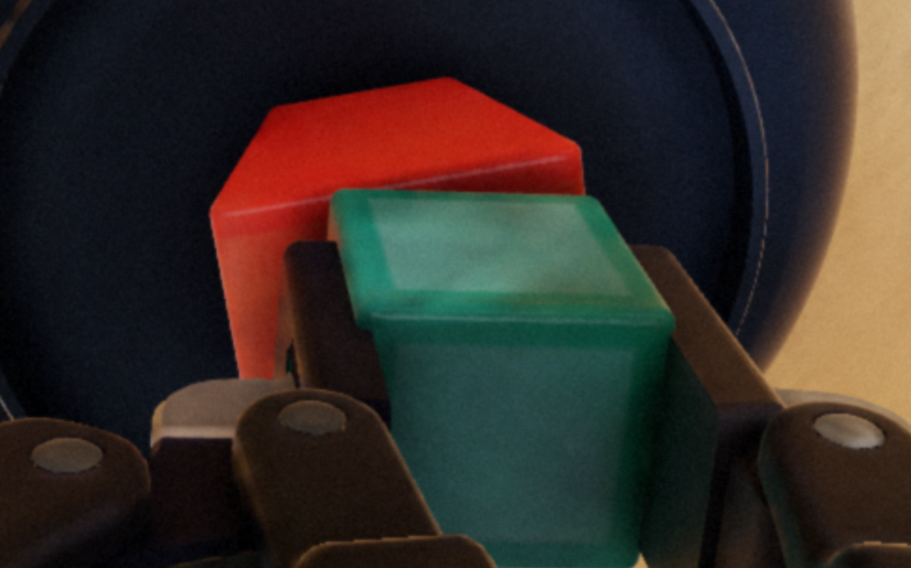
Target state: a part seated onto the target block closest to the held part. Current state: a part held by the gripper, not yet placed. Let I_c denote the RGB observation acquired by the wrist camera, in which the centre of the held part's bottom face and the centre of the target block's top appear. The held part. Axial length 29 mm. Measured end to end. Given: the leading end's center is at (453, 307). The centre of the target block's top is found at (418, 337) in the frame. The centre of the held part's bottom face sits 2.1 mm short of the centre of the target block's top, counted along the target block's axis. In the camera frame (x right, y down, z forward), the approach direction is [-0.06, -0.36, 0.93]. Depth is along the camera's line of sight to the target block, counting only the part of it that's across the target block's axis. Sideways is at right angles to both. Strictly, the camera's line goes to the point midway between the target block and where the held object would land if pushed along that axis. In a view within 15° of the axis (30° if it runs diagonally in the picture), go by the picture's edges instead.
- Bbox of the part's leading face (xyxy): [313, 184, 600, 422]
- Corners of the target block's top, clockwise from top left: (208, 209), (582, 144), (611, 456), (265, 516)
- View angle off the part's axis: 27°
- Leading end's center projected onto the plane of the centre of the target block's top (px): (450, 298)
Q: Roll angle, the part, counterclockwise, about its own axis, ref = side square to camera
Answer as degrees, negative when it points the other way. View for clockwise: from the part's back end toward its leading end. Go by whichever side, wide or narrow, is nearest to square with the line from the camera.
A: -24
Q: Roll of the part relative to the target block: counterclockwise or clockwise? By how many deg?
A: Clockwise, 12°
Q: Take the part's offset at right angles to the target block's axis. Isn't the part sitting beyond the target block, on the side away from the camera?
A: No
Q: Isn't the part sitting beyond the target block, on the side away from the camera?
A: No
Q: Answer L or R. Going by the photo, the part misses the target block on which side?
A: R
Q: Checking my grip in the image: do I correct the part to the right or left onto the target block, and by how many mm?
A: Left, 4.7 mm
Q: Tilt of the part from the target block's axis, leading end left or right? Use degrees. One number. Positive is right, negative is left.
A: 1
